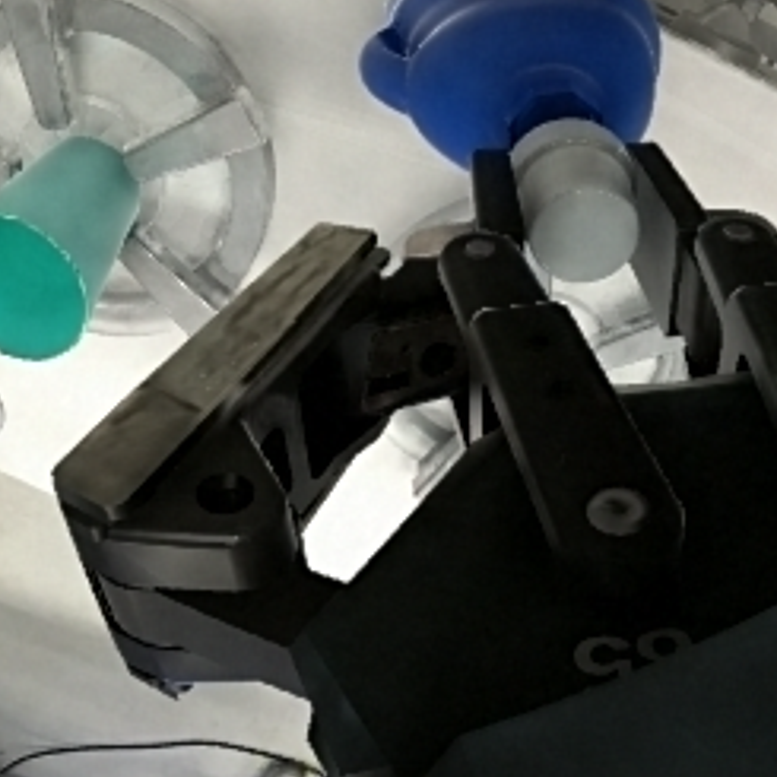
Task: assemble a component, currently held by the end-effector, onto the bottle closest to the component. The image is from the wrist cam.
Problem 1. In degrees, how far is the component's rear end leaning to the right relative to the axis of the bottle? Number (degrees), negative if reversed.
0
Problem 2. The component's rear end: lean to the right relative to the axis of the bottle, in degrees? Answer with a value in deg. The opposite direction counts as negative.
0
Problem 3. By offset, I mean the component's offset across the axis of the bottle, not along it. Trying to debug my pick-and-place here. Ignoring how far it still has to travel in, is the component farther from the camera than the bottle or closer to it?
Farther
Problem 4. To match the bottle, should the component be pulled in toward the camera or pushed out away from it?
Pulled in
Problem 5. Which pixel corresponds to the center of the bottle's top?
(557, 137)
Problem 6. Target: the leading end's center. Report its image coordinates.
(567, 178)
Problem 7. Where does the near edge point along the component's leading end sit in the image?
(550, 120)
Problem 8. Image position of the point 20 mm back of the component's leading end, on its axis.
(581, 227)
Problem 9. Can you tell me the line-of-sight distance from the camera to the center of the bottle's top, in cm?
17.7 cm
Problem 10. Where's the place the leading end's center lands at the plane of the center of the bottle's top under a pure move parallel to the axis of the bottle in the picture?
(563, 164)
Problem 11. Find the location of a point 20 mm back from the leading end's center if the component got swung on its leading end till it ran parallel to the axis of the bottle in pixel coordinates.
(581, 227)
